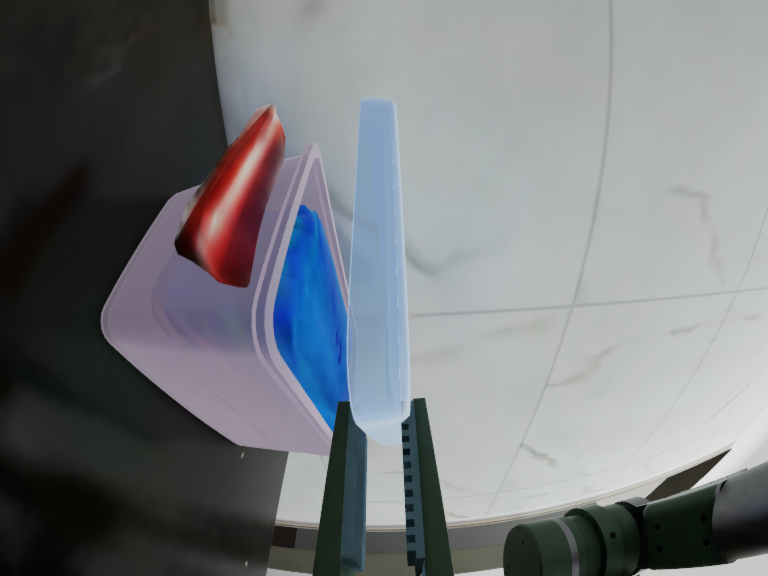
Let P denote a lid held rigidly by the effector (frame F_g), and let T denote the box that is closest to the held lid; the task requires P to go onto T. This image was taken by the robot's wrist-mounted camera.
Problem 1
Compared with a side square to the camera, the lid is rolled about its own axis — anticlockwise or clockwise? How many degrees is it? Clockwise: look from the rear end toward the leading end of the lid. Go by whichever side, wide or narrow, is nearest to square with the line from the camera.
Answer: clockwise, 24 degrees

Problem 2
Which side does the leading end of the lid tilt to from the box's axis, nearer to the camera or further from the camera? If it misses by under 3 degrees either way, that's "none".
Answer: none

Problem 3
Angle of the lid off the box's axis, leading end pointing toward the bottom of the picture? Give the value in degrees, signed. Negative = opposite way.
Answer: -1

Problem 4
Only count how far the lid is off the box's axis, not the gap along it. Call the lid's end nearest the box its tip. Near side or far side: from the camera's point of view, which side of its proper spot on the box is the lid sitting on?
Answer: Near side

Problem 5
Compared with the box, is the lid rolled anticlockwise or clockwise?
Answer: anticlockwise

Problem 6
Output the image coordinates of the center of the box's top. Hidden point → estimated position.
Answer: (334, 334)

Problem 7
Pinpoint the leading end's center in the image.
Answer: (377, 315)

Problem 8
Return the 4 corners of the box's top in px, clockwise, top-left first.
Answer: (317, 131), (358, 332), (353, 470), (256, 338)

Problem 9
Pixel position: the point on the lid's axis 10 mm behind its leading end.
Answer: (396, 315)

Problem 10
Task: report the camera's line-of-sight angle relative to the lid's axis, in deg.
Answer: 86 degrees

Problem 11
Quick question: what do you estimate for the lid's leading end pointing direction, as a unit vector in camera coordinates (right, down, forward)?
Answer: [-1.00, 0.03, 0.04]

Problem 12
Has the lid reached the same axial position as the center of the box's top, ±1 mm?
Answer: no

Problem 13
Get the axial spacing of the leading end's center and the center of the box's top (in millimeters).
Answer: 25.8 mm
